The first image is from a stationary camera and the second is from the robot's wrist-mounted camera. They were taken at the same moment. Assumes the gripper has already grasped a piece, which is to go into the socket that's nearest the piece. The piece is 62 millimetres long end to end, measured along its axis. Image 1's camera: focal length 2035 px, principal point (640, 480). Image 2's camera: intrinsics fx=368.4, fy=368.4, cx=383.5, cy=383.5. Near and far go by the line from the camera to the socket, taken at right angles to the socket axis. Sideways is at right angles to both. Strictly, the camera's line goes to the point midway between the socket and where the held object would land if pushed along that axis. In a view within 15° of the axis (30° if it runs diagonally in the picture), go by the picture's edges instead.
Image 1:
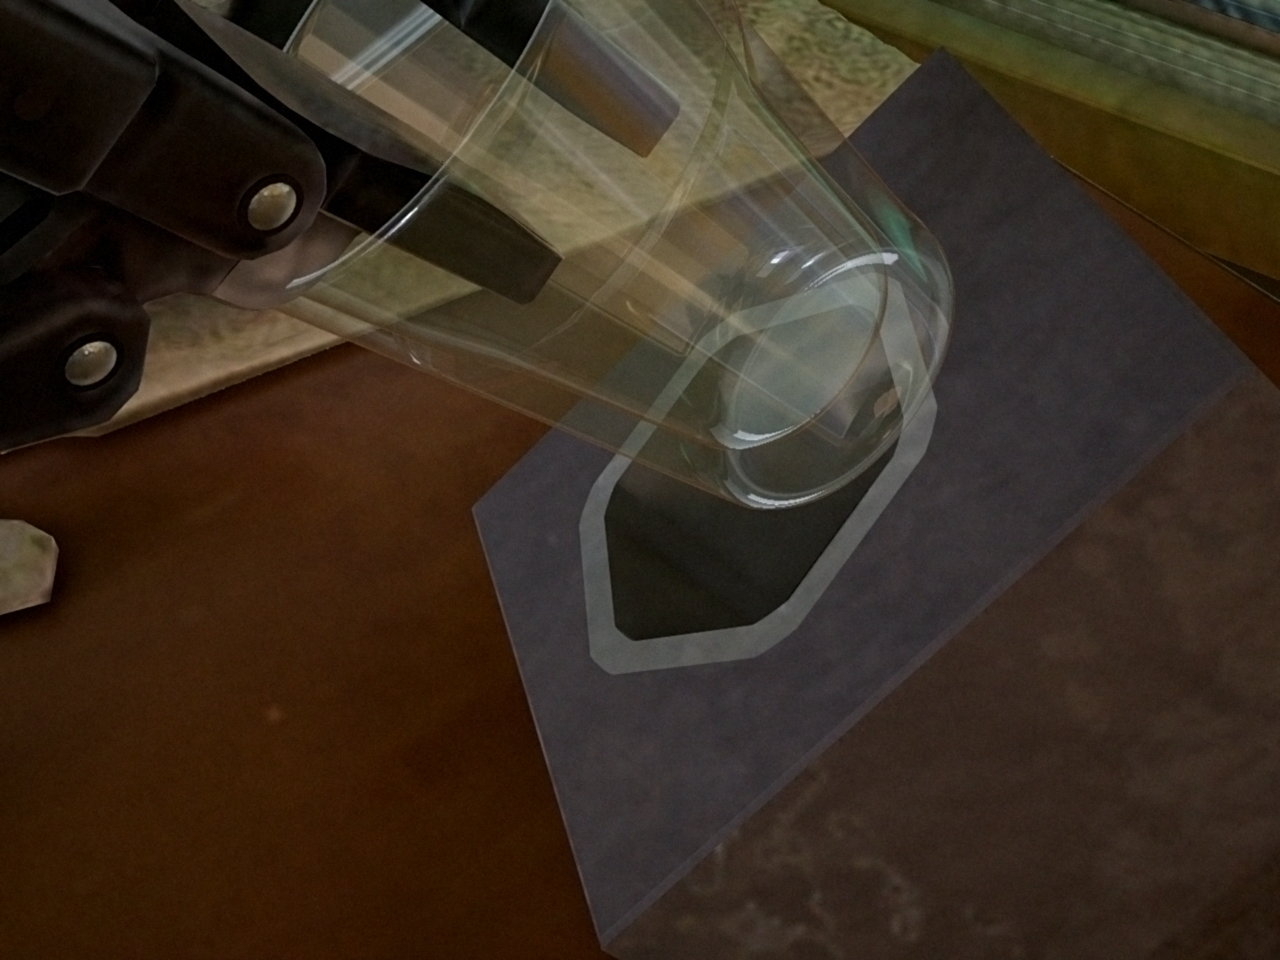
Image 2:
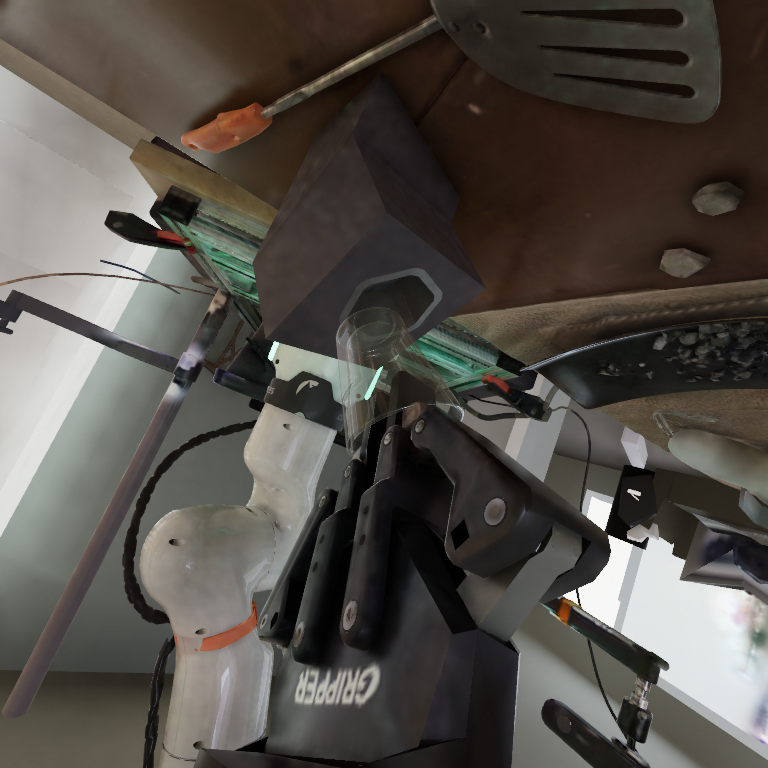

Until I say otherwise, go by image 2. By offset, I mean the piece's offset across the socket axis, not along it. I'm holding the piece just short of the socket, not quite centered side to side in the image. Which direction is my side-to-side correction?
Rightward.
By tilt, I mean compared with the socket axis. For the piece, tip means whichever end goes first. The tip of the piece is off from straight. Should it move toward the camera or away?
toward
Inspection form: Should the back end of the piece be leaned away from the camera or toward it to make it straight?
The back end should be leaned 4° away from the camera.
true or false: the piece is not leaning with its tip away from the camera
false
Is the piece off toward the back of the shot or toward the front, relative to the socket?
Toward the back
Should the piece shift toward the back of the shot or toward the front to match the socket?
Toward the front
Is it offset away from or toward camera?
Away
